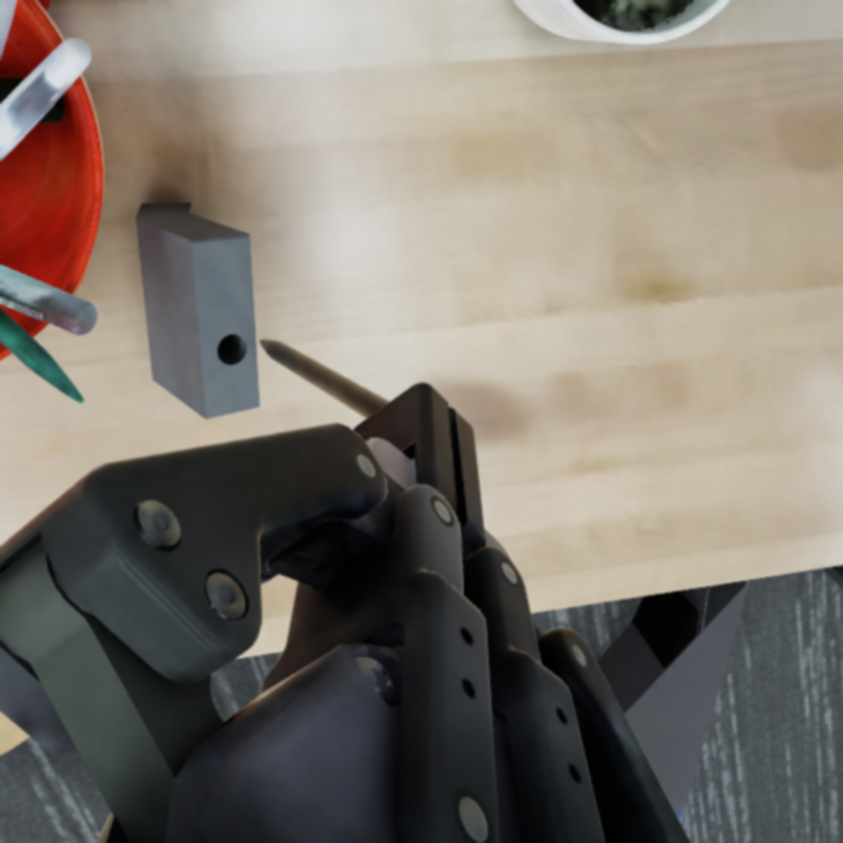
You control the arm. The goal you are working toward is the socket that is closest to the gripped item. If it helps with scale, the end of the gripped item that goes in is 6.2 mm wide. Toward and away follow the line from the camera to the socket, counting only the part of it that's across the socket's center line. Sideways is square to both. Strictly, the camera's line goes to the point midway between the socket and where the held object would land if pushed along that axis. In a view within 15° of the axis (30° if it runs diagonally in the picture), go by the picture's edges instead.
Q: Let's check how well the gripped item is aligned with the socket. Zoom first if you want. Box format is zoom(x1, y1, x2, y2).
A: zoom(170, 270, 310, 410)
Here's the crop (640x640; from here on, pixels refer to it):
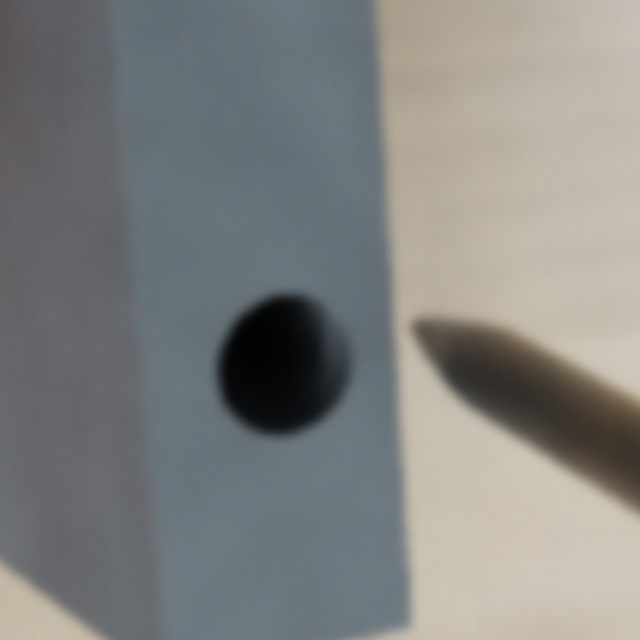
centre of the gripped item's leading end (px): (421, 328)
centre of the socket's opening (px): (285, 365)
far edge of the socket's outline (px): (342, 396)
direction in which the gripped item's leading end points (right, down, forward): [-0.38, -0.21, 0.90]
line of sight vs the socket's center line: 29.4 degrees
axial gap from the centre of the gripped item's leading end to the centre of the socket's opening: 2 mm
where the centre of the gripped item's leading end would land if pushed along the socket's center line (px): (406, 320)
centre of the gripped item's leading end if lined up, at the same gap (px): (300, 373)

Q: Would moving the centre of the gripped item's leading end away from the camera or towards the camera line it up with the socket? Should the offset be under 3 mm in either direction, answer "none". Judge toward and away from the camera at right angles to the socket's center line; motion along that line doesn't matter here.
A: towards

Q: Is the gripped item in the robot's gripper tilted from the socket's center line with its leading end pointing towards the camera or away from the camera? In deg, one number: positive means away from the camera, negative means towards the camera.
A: 15.4

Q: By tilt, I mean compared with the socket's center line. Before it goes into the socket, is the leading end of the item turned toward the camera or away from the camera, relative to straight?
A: away
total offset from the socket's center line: 10 mm
